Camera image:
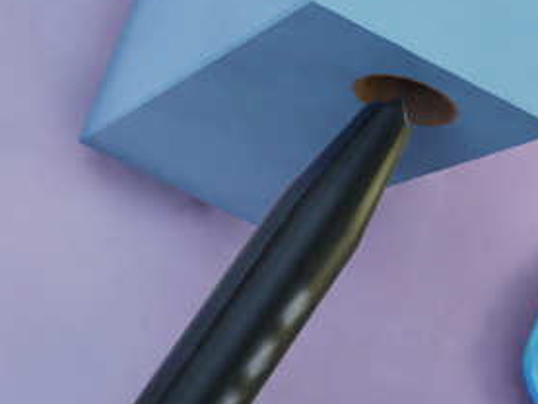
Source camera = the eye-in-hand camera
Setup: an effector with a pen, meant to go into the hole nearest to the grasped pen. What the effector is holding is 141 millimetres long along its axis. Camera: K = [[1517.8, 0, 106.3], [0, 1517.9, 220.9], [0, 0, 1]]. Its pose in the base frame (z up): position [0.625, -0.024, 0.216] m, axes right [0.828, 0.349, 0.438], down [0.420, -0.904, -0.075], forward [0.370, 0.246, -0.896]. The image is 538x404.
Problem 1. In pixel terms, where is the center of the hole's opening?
[404, 100]

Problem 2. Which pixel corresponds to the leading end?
[401, 98]

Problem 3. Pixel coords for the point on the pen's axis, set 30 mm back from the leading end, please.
[249, 320]

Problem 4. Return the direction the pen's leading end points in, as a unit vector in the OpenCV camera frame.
[0.57, -0.81, 0.13]

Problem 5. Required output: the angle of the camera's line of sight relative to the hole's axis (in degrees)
68°

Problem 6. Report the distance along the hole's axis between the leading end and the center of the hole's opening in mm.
2 mm

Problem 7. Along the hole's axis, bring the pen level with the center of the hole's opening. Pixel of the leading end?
[408, 80]

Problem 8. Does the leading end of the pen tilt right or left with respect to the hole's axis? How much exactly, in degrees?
right, 15°

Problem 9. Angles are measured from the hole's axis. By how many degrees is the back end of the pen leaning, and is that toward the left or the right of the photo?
15°, toward the left.

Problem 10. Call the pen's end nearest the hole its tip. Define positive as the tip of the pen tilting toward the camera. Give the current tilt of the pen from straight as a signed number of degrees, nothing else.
4

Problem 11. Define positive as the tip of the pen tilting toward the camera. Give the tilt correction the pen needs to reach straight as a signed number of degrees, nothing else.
-4

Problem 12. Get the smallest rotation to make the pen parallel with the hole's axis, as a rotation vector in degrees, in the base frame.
[-11, 0, 11]

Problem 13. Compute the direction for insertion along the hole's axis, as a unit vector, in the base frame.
[0.00, 1.00, 0.00]

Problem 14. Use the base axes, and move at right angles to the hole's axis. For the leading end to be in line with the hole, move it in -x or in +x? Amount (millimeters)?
+x, 3 mm

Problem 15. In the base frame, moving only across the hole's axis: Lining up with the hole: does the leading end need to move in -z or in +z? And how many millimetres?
-z, 5 mm

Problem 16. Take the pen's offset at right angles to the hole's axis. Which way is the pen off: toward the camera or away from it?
Toward the camera, 6 mm.

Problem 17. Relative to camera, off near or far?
Near
